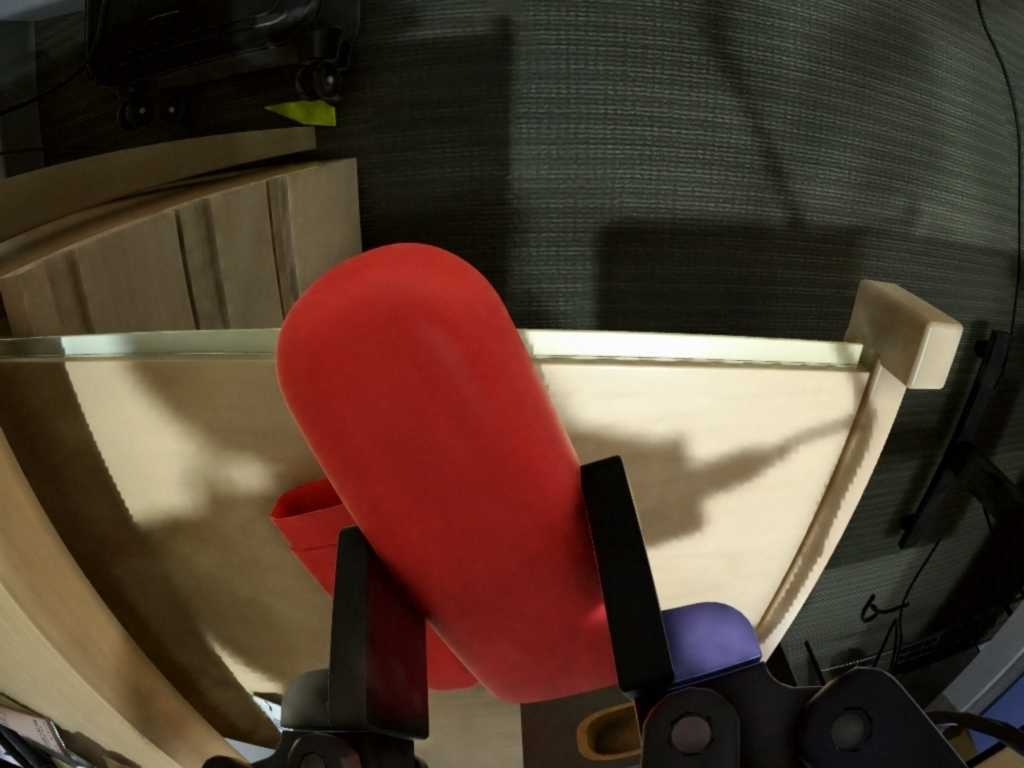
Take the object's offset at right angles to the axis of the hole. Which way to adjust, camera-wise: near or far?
Far.
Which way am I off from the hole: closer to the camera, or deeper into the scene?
Closer to the camera.
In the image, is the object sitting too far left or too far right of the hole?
Left
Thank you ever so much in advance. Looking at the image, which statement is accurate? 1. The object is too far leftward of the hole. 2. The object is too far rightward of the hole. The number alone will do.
1
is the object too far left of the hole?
yes
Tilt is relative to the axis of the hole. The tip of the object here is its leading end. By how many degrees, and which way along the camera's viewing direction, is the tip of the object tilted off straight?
2° away from the camera
